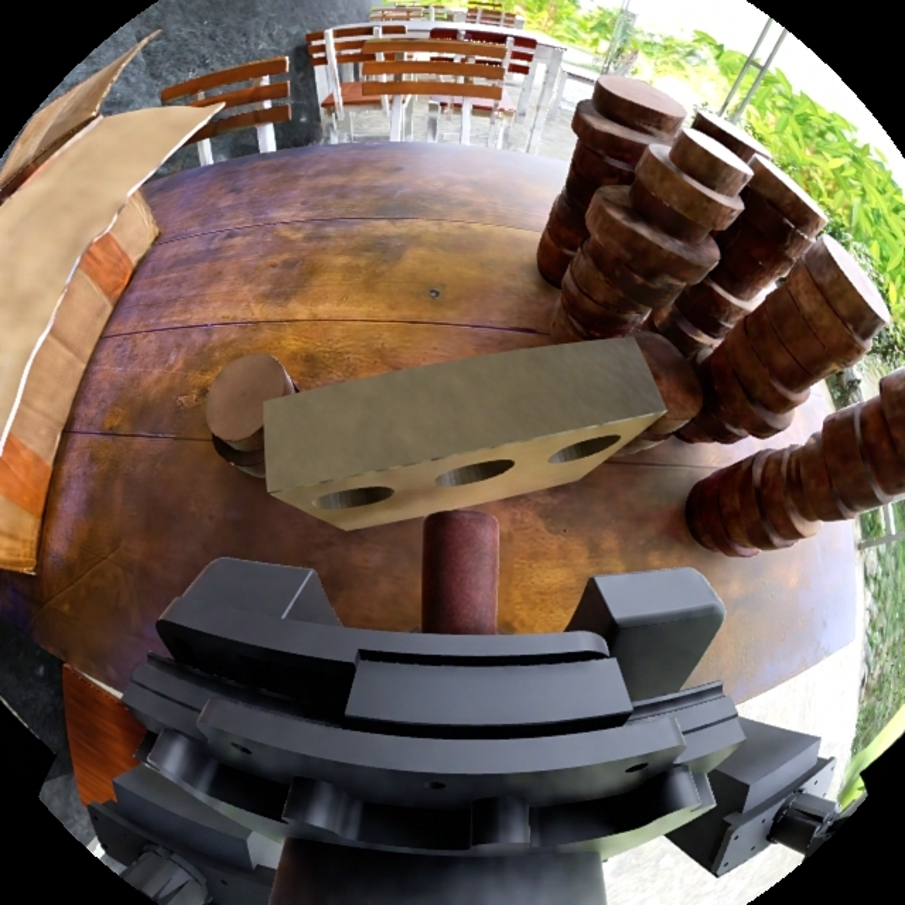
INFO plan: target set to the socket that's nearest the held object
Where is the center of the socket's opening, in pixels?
[474, 474]
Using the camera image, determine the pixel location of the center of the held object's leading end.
[460, 513]
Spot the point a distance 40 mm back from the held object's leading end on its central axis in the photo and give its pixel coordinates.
[458, 607]
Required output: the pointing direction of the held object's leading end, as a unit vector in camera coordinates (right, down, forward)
[0.02, -0.95, 0.31]
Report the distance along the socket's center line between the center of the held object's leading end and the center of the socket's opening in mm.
14 mm
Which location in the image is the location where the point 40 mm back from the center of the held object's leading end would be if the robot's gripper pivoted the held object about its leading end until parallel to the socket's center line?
[482, 605]
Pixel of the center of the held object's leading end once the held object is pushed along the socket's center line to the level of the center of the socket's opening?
[453, 483]
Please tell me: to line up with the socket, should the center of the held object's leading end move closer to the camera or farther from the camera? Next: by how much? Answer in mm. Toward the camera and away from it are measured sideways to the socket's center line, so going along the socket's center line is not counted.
Hard to tell from this view: somewhere between 15 mm closer and 4 mm closer. A closer look or another angle would help.
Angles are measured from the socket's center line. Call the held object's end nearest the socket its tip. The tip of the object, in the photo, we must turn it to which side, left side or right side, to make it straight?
left
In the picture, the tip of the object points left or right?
right
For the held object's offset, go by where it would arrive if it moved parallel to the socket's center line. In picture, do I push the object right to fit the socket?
Yes
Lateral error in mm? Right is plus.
-9 mm
